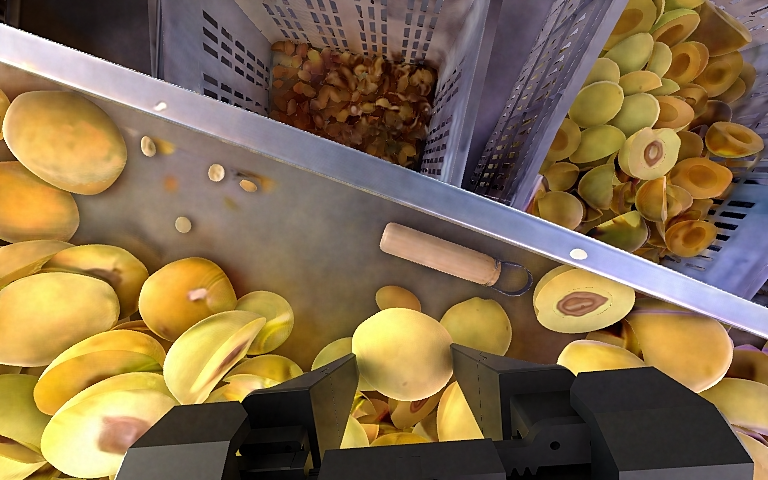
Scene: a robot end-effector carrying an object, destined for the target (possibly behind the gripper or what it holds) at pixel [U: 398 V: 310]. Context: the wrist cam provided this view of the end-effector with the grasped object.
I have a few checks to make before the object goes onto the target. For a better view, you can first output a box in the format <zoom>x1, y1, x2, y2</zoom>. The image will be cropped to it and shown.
<zoom>320, 270, 470, 420</zoom>
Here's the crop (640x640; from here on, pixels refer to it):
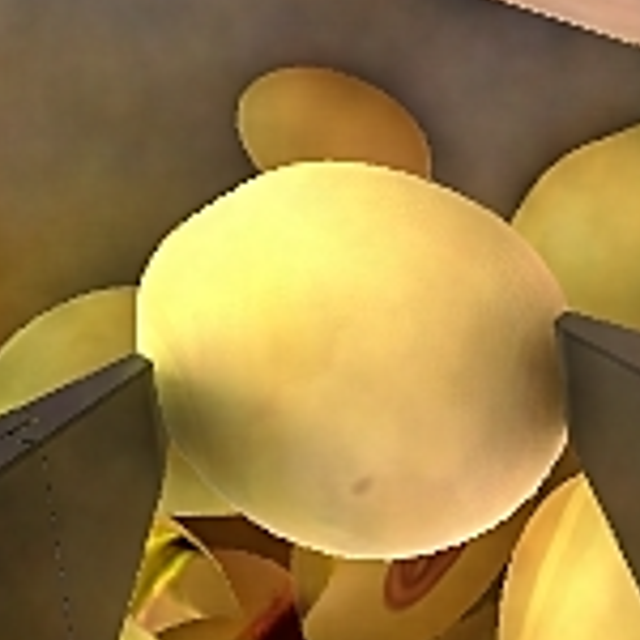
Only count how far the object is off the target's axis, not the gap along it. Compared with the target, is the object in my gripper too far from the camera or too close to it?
It's too far from the camera.
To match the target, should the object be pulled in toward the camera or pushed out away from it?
Pulled in
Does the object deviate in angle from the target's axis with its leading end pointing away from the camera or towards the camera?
towards
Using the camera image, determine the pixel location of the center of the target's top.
x=335, y=173
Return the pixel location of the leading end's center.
x=357, y=339
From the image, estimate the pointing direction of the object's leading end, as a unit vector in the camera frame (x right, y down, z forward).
[-0.01, -0.31, 0.95]
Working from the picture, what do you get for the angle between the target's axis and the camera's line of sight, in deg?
30
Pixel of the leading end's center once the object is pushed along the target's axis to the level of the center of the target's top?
x=341, y=193
